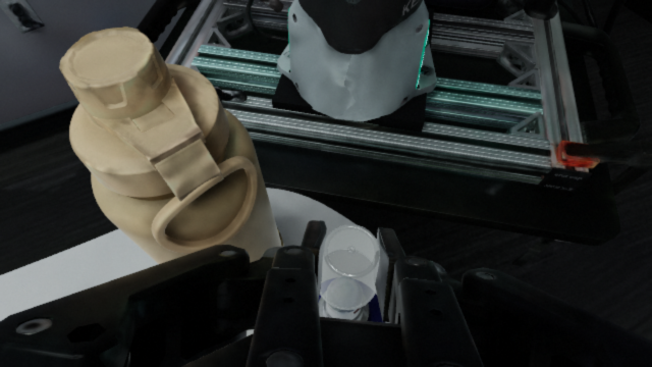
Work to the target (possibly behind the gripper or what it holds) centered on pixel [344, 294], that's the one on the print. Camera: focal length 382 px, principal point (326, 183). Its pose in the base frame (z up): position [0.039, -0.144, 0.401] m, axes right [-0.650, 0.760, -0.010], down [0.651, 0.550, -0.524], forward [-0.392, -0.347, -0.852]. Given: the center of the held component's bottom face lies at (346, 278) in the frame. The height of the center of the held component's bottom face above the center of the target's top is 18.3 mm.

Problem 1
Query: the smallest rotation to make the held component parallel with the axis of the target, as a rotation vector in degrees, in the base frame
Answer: [1, 1, 0]
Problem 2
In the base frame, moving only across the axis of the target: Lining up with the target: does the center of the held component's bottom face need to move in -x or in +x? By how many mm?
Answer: +x, 1.7 mm
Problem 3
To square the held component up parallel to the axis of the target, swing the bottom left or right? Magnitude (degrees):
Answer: Right, 0.9°
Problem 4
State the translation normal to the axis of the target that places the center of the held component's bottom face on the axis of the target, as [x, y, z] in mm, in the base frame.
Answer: [1.7, 0.9, 0.0]
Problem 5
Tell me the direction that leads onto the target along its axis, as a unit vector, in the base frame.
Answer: [0.00, 0.00, -1.00]
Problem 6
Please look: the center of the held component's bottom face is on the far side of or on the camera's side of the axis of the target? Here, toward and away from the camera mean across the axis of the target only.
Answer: Far side
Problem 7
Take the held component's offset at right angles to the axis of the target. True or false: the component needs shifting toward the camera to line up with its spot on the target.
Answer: True
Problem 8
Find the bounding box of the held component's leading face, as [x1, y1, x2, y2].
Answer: [315, 248, 378, 310]
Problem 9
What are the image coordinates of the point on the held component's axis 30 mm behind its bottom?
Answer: (351, 252)
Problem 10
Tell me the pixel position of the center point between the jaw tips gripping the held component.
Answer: (349, 247)
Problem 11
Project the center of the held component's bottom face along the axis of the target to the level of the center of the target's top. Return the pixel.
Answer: (345, 290)
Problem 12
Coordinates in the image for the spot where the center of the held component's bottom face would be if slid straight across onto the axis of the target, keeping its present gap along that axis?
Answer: (346, 282)
